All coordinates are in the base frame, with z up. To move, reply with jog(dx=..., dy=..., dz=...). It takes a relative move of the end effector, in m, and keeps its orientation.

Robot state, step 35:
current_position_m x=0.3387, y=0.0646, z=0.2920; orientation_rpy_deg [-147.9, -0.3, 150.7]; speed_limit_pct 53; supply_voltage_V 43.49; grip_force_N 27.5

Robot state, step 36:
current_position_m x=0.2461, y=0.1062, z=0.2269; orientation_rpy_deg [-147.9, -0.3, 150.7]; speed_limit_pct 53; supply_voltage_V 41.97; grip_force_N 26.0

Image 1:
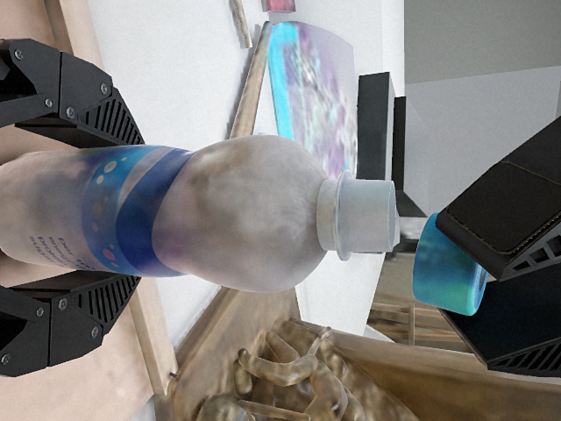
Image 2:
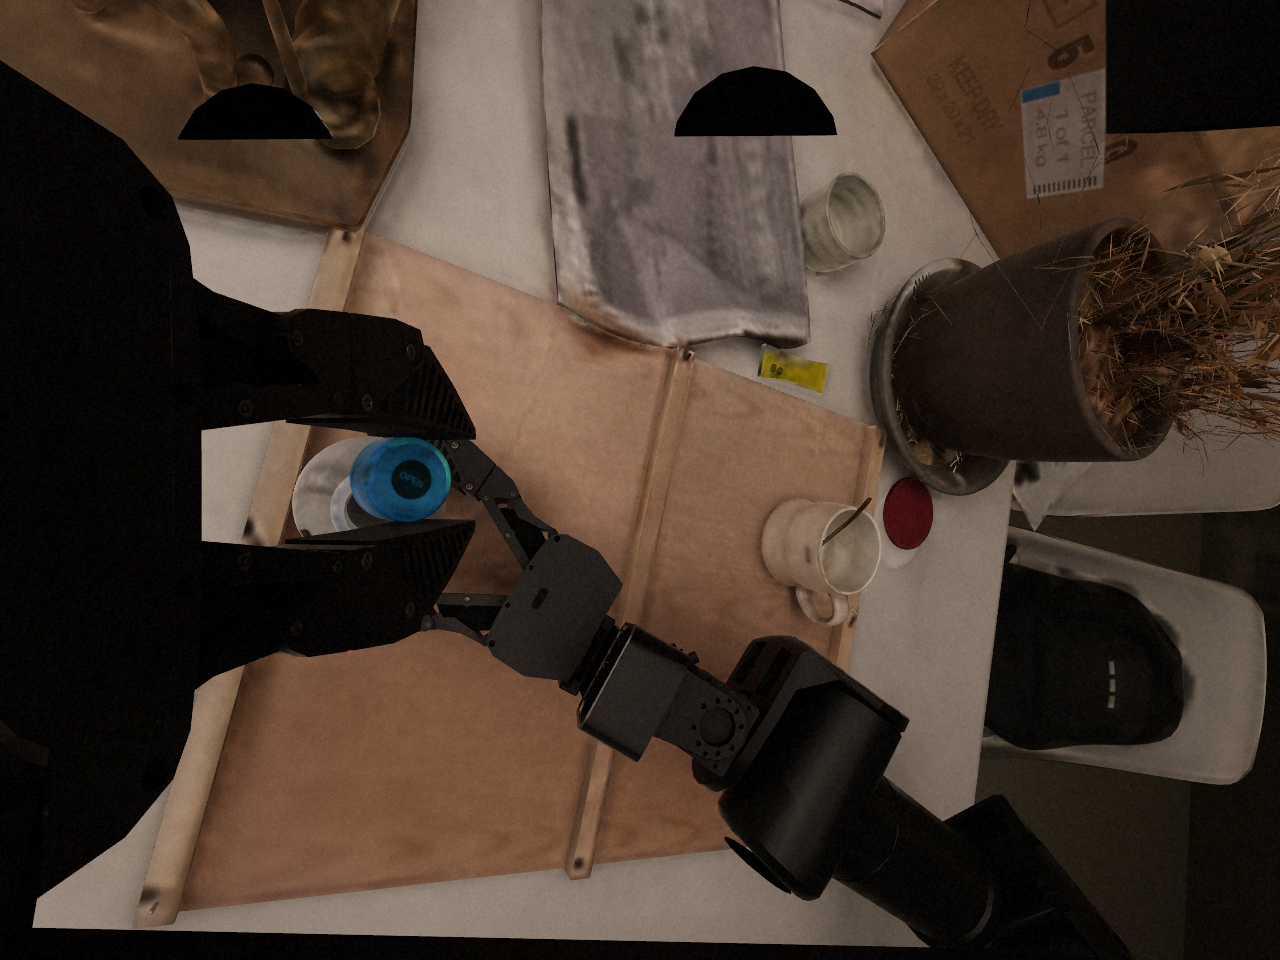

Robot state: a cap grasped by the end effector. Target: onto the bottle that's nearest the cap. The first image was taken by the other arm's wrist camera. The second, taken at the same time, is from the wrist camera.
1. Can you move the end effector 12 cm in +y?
jog(dx=0.0000, dy=0.1200, dz=0.0000)
